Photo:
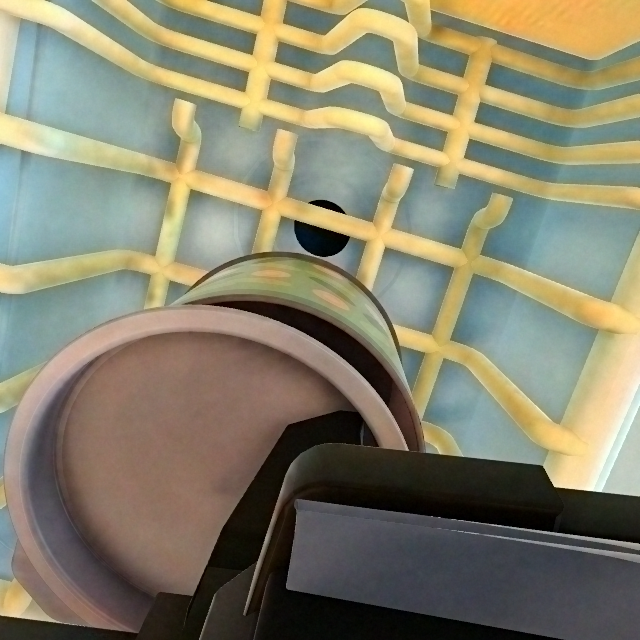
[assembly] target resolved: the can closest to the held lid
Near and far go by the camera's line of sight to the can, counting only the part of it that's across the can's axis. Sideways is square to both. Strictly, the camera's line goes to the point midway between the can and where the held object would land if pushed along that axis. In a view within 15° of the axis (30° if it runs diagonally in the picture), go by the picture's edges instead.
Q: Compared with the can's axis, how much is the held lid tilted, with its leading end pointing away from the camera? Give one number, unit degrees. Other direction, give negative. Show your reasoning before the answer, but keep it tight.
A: If it were straight, the held lid would be seen about 30° from end-on
It's seen about 34° from end-on
Its tail end leans 34 - 30 = 4° away from the camera, so its leading end points toward the camera
Answer: -4
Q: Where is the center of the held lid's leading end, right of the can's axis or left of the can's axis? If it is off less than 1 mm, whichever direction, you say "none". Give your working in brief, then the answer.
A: Leading end at [221, 472], can at [249, 466]
Gap along the axis ≈ 3.8 mm
Pushed straight in, it lands at [225, 462]
Its miss has a component of 23.3 px left
Scale that way ≈ 5.53 px/mm
Offset = 23.3 / 5.53 = 4.2 mm
Answer: left
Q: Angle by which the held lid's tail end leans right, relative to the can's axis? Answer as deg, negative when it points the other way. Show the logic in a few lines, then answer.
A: Leading end at [221, 472]
10 mm back along its center line: [206, 506]
If it were straight, that would be at [208, 502]
The difference has a component of 0.2 px left
At about 6.35 px/mm, that's 0.2 / 6.35 = 0.0 mm
Its tail end leans asin(0.0 / 10) = 0° that way
Answer: 0
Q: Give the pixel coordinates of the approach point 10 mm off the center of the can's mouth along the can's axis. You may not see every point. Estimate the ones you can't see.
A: [239, 495]
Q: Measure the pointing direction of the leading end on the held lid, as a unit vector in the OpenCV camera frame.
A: [0.07, -0.29, 0.96]
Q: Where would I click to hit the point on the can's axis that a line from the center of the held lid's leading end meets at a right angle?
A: [245, 476]
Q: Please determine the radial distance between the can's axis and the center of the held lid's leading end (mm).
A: 4.3 mm
